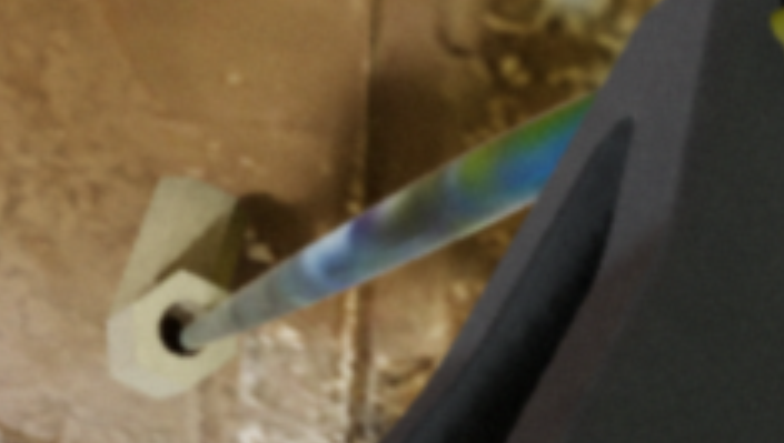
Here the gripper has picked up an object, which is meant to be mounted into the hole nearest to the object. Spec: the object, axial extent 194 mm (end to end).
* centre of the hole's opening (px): (185, 328)
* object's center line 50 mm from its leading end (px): (293, 287)
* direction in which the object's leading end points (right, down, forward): [-0.36, 0.34, 0.87]
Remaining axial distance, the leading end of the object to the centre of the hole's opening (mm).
Unclear from nearly end-on: about 0 to 18 mm. A look from the side would help.
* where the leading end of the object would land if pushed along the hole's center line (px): (189, 338)
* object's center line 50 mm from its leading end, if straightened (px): (260, 305)
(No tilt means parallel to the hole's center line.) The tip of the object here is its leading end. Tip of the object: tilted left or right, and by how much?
Left by 4.7°
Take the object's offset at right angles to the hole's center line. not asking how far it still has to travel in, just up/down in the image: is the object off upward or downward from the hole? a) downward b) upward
a
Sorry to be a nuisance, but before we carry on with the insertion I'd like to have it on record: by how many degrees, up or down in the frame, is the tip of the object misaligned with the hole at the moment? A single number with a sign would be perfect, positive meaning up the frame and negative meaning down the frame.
-2.7°
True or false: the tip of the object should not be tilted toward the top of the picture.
False
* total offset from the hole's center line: 2 mm
